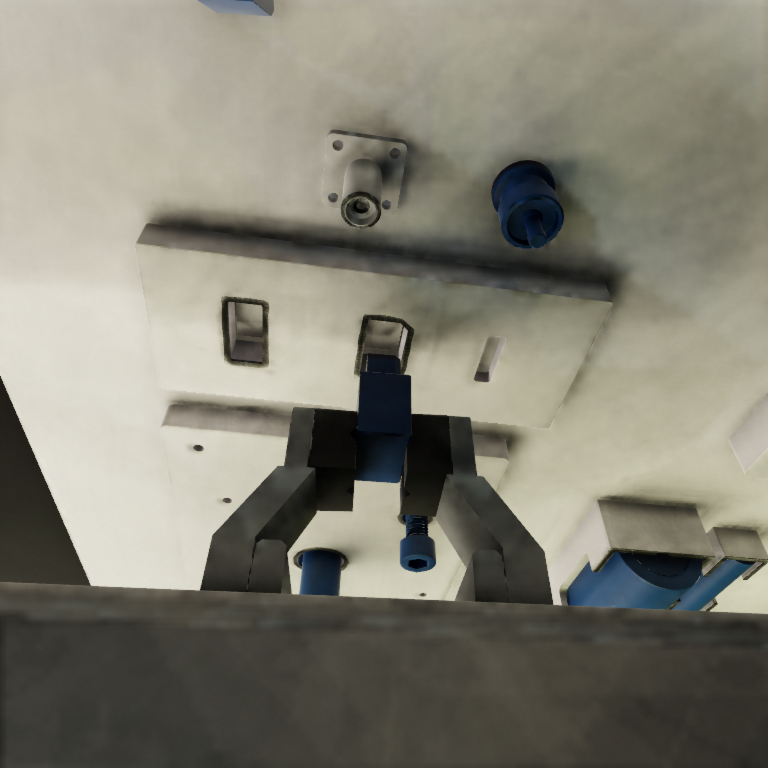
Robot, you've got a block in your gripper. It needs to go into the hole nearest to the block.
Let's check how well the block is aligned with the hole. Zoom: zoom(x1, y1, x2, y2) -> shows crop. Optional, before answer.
zoom(270, 220, 530, 480)
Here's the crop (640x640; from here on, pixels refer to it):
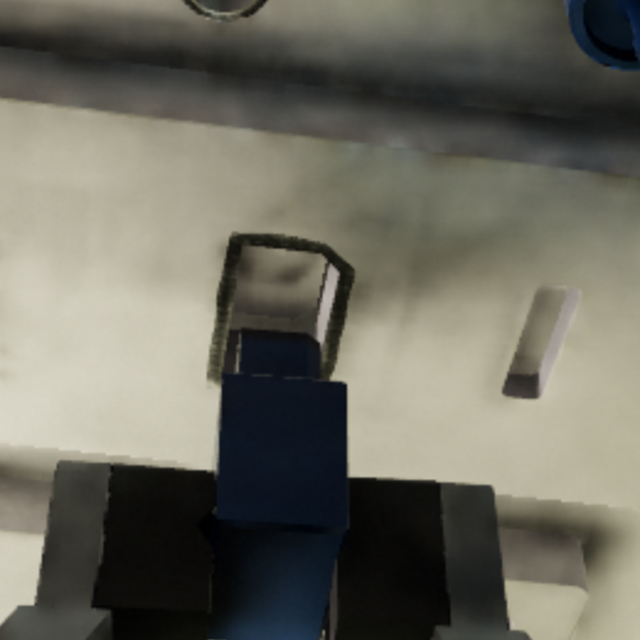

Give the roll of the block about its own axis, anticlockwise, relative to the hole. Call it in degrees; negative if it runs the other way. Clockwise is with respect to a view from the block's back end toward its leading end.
2

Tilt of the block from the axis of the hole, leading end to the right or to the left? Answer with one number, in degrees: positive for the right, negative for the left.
0

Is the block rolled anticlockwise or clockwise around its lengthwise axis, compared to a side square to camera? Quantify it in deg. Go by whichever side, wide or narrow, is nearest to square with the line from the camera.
Clockwise, 5°

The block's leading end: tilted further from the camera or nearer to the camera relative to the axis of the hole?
Nearer

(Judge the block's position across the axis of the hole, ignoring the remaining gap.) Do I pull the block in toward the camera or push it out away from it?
Push it out away from the camera, 3 mm.

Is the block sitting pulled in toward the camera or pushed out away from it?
Pulled in toward the camera, 3 mm.

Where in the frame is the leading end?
(273, 382)

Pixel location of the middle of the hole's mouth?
(279, 320)

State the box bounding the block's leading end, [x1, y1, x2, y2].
[228, 327, 323, 433]

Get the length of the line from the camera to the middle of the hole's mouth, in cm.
16.5 cm

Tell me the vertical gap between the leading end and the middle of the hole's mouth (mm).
12 mm

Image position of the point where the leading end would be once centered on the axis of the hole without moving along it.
(278, 401)
